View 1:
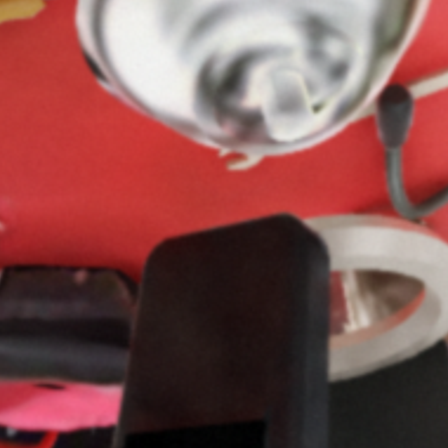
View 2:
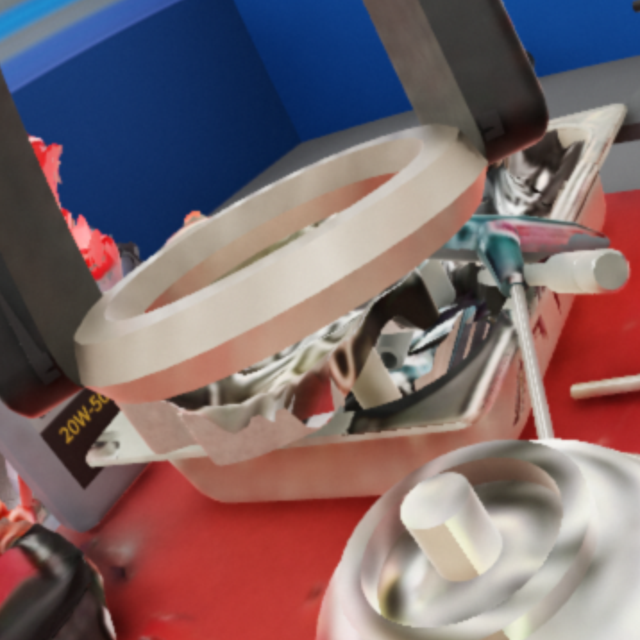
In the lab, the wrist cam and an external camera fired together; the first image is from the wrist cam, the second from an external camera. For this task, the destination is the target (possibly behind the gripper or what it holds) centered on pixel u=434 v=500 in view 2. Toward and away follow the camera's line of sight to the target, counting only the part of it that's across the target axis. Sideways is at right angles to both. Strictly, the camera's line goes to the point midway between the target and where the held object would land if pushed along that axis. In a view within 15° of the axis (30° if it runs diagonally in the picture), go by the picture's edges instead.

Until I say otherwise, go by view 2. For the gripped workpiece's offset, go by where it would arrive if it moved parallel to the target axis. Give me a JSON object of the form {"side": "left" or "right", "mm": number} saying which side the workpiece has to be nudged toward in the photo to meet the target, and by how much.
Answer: {"side": "right", "mm": 1}
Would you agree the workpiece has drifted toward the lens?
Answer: No
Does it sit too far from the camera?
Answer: Yes.
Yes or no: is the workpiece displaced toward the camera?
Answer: No
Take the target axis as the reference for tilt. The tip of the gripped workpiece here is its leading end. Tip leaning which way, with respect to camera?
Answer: Toward the camera.
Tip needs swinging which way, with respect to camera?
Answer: Away from the camera.
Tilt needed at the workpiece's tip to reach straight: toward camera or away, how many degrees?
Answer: Away, 4.3°
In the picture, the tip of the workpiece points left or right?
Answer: left
